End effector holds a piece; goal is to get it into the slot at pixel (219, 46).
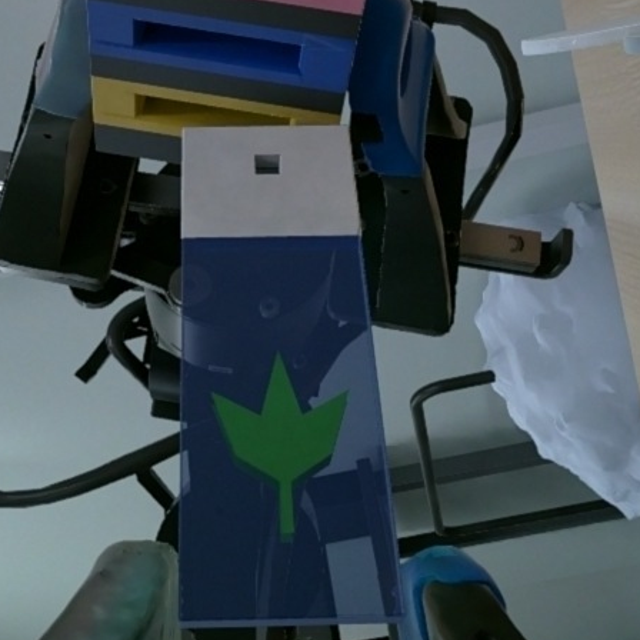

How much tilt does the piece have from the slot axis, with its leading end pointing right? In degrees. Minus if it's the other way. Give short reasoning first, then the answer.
Leading end at (265, 132)
50 mm back along its center line: (280, 417)
If it were straight, that would be at (208, 400)
The difference has a component of 75.2 px right
At about 7.81 px/mm, that's 75.2 / 7.81 = 9.6 mm
Its back end leans asin(9.6 / 50) = 11° that way, so its leading end points left
=> -11
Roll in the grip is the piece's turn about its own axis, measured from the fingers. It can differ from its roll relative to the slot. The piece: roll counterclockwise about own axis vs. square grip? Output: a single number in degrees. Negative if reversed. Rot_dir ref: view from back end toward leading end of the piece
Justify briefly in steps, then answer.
Across its leading end, its midline runs from (183, 133) to (347, 130)
Square in the fingers, that would run from (183, 135) to (347, 128)
So it's rolled about 2° clockwise
=> -2
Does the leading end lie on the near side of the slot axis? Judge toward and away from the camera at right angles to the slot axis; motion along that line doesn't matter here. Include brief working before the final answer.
Leading end at (265, 132), slot at (219, 46)
Gap along the axis ≈ 13.7 mm
Pushed straight in, it lands at (277, 76)
Its miss has a component of 14.4 px to the far side
Scale that way ≈ 4.74 px/mm
Offset = 14.4 / 4.74 = 3.0 mm
=> No
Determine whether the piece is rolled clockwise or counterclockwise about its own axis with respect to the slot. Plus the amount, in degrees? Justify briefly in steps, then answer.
Across its leading end, its midline runs from (183, 133) to (347, 130)
Matched to the slot, that would run from (183, 129) to (346, 134)
So it's rolled about 4° counterclockwise
=> Counterclockwise, 4°
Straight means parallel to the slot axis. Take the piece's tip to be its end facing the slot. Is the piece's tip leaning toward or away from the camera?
It's leaning toward the camera.
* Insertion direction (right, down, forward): [0.16, -0.77, 0.62]
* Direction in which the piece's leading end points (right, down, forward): [-0.02, -0.82, 0.58]
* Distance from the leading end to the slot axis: 10.9 mm
